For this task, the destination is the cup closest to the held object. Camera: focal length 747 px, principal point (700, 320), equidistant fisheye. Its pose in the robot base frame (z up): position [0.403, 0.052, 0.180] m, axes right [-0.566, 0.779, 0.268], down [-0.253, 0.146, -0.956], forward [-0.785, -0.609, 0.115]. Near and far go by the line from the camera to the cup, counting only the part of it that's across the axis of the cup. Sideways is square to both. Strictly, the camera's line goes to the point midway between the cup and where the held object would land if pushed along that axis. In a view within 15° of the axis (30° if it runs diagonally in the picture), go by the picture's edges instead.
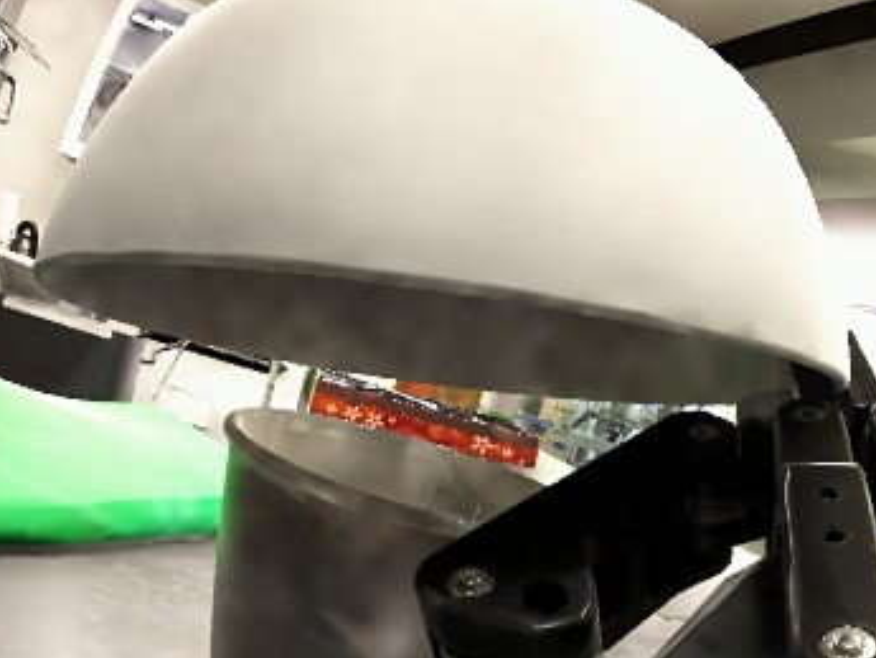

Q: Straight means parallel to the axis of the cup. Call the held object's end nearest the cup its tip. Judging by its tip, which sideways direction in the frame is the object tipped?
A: Right
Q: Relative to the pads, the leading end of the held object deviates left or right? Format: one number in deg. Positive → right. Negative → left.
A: -3.6
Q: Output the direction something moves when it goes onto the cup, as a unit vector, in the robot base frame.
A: [0.00, 0.00, -1.00]
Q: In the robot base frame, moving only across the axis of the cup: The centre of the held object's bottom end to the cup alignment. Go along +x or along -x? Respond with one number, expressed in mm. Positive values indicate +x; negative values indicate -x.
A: -9
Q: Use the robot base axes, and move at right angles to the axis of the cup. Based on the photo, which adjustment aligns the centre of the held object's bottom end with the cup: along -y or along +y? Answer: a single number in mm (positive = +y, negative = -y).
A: -13
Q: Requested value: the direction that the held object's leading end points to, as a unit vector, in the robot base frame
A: [-0.06, 0.19, -0.98]
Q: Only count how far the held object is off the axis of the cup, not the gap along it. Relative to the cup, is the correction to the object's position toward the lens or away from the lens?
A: Away from the lens
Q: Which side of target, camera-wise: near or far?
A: Near.
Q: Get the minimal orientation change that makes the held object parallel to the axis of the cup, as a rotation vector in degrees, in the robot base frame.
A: [-11, -4, 0]
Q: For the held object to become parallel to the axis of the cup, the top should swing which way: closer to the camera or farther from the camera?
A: Closer
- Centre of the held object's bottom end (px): (436, 363)
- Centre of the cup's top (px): (410, 463)
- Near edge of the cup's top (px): (399, 506)
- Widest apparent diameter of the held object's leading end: 823 px
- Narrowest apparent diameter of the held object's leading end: 98 px
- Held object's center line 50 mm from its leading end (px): (470, 146)
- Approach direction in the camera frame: [-0.27, 0.96, -0.11]
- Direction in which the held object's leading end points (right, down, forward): [-0.08, 0.98, -0.18]
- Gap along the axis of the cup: 25 mm
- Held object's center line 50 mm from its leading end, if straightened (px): (506, 146)
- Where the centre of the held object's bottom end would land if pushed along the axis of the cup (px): (406, 475)
